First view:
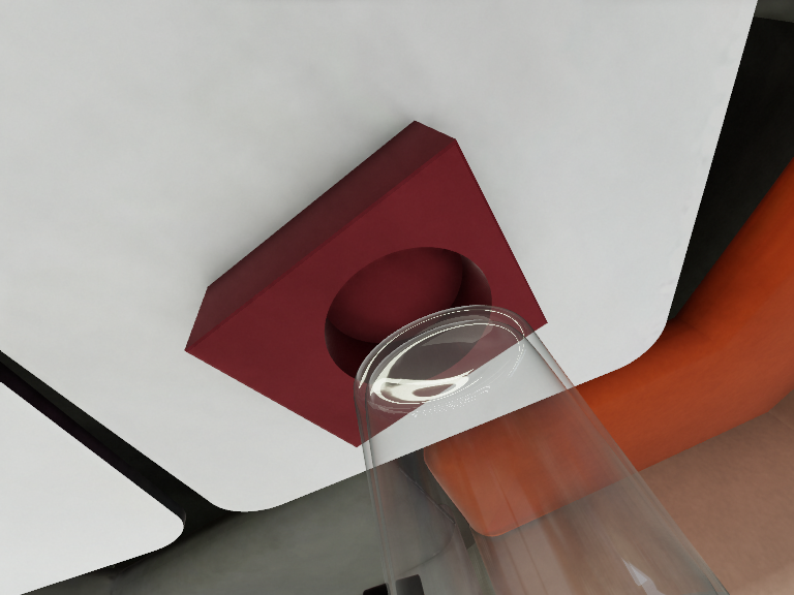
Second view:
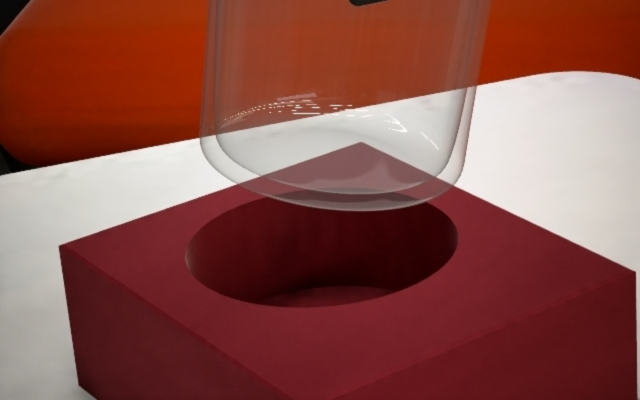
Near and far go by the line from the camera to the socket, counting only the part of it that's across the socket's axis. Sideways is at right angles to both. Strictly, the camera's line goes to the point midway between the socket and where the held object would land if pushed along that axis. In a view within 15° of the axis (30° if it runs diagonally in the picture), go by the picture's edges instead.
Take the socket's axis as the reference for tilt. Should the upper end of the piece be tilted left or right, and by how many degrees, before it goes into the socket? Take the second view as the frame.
Left, 10.4 degrees
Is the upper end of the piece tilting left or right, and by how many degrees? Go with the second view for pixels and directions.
Right, 10.4 degrees
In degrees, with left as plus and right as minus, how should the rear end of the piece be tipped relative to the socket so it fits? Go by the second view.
+10.4°
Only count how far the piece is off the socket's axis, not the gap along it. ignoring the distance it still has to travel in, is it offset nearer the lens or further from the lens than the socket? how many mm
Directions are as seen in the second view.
further from the lens, 6.3 mm
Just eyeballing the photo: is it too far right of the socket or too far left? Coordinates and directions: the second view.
It's too far right.
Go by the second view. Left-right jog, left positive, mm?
4.5 mm
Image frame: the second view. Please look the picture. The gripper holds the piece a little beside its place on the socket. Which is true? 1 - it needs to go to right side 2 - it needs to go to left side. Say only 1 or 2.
2
